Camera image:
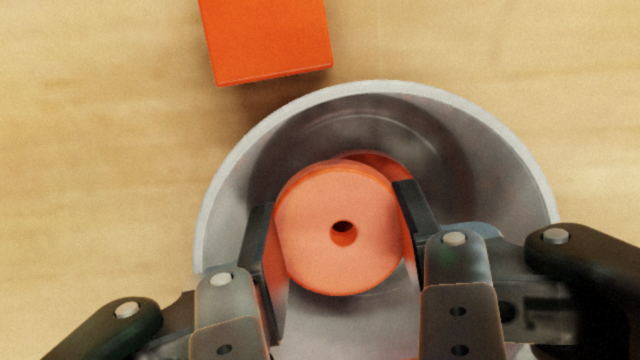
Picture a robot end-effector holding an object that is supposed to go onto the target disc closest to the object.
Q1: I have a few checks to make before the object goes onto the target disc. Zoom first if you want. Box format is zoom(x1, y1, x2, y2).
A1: zoom(150, 30, 480, 360)
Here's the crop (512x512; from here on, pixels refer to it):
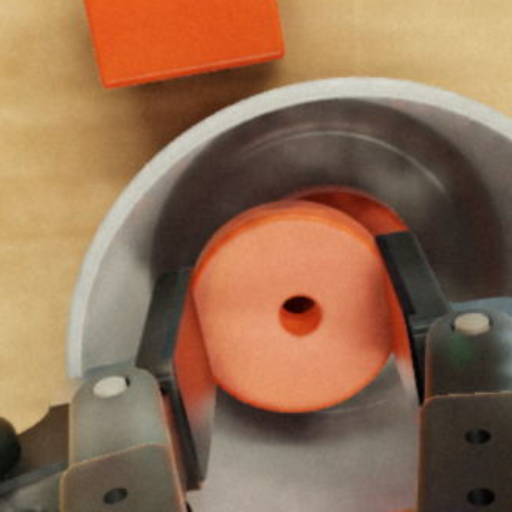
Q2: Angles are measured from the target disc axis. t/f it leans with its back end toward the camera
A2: false
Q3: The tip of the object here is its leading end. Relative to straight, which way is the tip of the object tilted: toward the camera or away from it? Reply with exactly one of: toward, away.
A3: toward
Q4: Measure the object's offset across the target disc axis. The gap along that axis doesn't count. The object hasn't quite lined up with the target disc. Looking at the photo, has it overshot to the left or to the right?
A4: It has overshot to the left.
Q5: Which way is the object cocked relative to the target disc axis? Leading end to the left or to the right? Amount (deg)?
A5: 1 degree right
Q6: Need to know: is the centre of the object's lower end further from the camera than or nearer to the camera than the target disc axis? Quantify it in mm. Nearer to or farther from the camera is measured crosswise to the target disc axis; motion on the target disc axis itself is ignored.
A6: 3.6 mm nearer
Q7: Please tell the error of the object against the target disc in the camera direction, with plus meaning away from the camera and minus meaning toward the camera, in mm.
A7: -3.6 mm
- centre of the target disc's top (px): [331, 284]
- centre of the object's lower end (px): [291, 296]
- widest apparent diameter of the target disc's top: 188 px
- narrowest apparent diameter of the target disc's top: 177 px
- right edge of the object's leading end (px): [392, 277]
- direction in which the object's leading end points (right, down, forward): [0.00, -0.29, 0.96]
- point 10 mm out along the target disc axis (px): [335, 299]
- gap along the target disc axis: 14.2 mm
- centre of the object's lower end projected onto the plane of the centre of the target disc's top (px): [289, 275]
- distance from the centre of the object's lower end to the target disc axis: 8.8 mm
